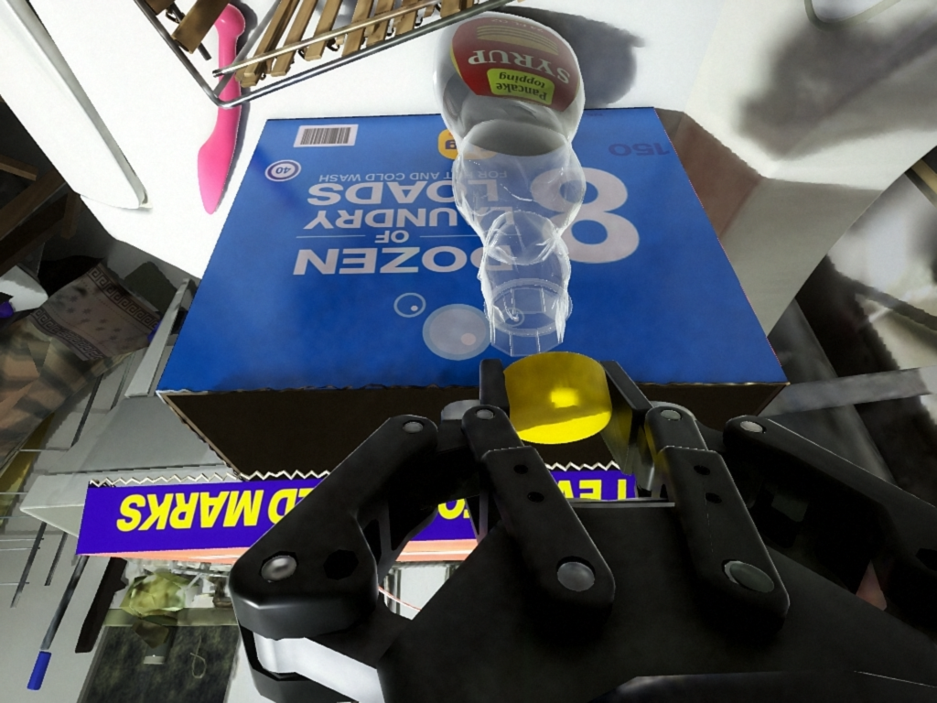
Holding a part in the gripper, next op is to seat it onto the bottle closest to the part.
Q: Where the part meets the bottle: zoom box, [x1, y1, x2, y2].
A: [400, 220, 640, 460]
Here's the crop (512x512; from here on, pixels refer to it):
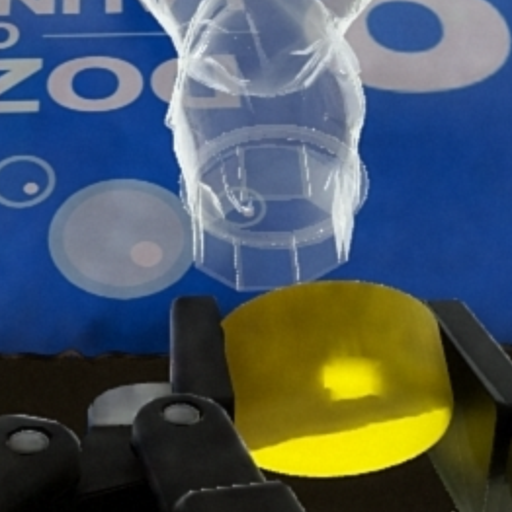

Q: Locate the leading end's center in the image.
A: [323, 342]

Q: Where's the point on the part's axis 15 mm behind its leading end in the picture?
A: [335, 428]

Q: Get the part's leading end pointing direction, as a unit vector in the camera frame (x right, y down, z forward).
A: [-0.02, -0.81, 0.58]

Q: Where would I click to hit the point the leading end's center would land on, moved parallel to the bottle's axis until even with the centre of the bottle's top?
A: [305, 198]

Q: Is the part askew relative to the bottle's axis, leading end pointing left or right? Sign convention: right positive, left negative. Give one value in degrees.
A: -1

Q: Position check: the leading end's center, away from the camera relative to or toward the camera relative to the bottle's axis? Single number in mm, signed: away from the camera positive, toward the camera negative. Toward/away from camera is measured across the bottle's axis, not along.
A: -12.2
